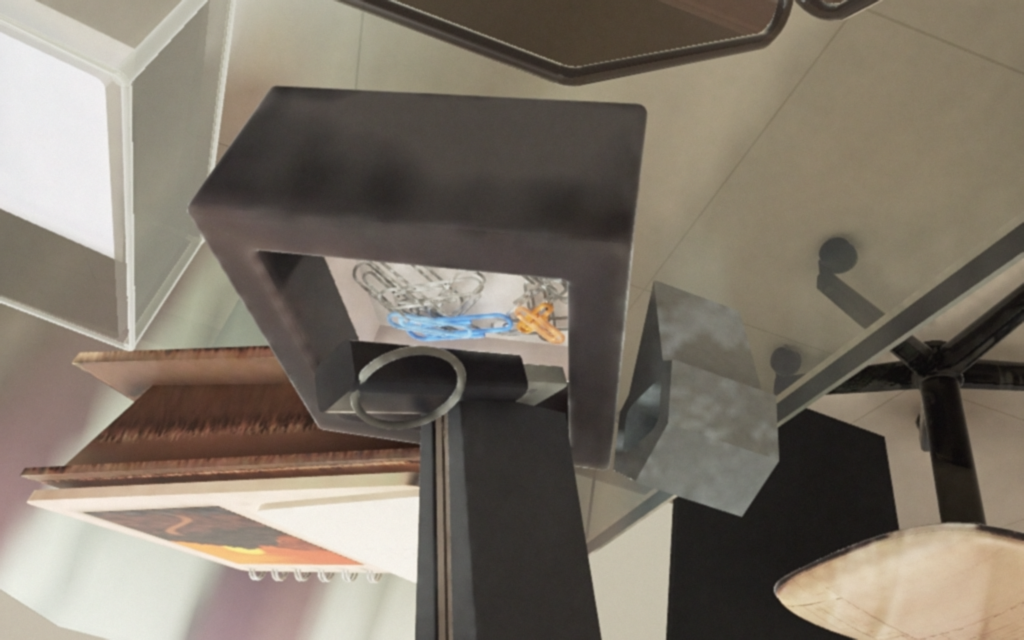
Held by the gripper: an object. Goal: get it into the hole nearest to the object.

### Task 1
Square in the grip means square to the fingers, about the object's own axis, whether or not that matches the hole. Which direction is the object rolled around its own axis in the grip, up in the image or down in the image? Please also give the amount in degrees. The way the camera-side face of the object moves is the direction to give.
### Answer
2° up
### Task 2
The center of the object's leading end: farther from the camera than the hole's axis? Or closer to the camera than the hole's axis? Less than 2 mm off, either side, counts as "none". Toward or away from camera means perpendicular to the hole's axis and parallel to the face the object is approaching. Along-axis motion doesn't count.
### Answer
closer
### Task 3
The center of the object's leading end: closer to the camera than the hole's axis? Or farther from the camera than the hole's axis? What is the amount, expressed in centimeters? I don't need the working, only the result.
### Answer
0.27 cm closer
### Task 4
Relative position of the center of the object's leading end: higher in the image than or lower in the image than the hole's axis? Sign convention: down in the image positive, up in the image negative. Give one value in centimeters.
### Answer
0.04
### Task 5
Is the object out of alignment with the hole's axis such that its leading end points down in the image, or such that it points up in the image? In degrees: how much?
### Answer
11° up
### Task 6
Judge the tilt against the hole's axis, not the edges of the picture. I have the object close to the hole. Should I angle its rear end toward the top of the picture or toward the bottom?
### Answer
Top
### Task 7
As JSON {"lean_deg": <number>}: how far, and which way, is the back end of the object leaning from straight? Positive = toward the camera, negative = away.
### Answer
{"lean_deg": 32}
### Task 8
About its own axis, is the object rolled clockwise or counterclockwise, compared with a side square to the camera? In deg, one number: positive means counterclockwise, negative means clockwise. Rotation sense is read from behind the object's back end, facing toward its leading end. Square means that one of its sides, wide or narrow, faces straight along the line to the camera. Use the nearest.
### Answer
25
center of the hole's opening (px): (641, 417)
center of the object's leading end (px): (546, 386)
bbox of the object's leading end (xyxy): [525, 365, 568, 407]
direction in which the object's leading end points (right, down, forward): [0.76, 0.10, 0.64]
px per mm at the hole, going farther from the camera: 1.7
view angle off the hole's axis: 70°
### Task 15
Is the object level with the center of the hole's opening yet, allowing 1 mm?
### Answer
no
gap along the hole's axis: 2.24 cm
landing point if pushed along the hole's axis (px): (645, 420)
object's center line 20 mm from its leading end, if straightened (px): (454, 355)
